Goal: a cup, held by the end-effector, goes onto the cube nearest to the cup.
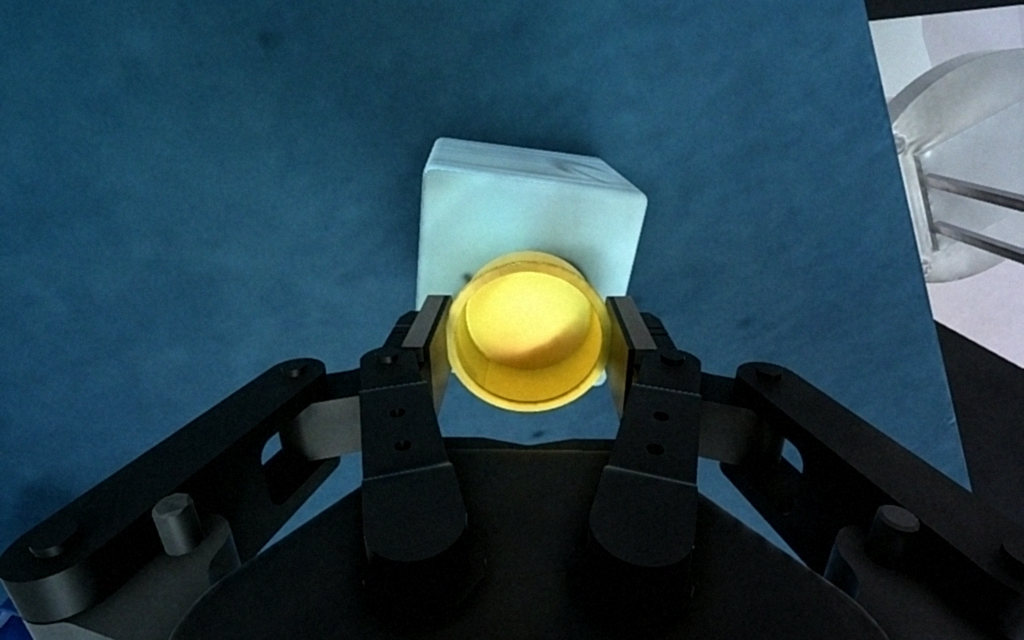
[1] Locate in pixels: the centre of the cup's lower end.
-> (528, 314)

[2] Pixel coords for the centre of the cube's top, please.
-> (524, 289)

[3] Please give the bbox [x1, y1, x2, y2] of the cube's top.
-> [411, 166, 651, 387]

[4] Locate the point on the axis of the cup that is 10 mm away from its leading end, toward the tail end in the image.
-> (528, 328)

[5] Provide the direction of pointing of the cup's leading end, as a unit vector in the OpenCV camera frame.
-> [0.03, -0.43, 0.90]

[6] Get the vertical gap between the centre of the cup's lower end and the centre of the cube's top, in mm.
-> 11.9

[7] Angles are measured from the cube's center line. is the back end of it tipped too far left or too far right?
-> left

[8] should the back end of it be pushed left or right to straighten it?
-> right

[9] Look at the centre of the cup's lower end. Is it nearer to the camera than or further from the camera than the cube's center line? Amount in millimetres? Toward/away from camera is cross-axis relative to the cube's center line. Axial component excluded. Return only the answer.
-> 3.3 mm further
